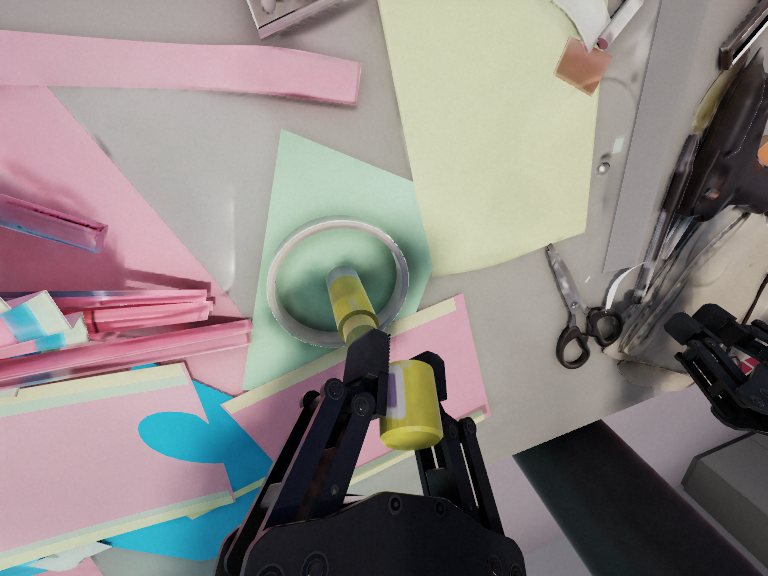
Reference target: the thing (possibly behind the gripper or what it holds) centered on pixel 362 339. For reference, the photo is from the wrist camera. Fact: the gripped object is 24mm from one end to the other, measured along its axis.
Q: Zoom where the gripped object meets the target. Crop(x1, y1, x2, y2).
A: crop(260, 250, 490, 480)
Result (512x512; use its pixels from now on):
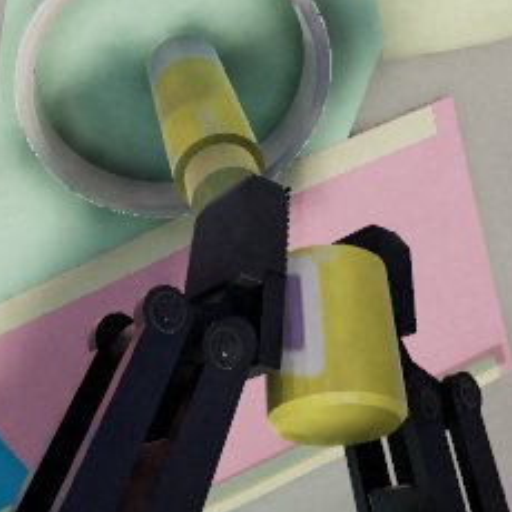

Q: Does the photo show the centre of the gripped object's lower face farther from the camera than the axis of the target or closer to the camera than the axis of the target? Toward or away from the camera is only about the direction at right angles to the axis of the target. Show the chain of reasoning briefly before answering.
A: Leading end at (324, 276), target at (229, 198)
Gap along the axis ≈ 35.0 mm
Pushed straight on, it lands at (271, 162)
Its miss has a component of 17.1 px closer to the camera
Scale that way ≈ 3.8 px/mm
Offset = 17.1 / 3.8 = 4.5 mm
Answer: Closer

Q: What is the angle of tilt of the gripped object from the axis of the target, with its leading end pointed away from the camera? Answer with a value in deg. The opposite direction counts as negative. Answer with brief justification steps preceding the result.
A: If it were straight, the gripped object would be seen about 46° from end-on
It's seen about 62° from end-on
Its rear end leans 62 - 46 = 16° farther from the camera, so its leading end points closer to the camera
Answer: -16

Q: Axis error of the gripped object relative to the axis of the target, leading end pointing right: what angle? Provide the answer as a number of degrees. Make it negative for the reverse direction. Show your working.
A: Leading end at (324, 276)
20 mm back along its center line: (335, 398)
If it were straight, that would be at (367, 370)
The difference has a component of 39.9 px left
At about 6.82 px/mm, that's 39.9 / 6.82 = 5.9 mm
Its rear end leans asin(5.9 / 20) = 17° that way, so its leading end points right
Answer: 17

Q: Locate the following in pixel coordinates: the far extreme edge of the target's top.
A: (241, 226)

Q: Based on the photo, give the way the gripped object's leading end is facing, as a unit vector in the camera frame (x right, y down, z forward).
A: [-0.04, -0.73, 0.68]

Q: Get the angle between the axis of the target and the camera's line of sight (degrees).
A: 38

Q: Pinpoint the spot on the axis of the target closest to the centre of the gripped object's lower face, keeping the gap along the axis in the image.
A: (270, 319)
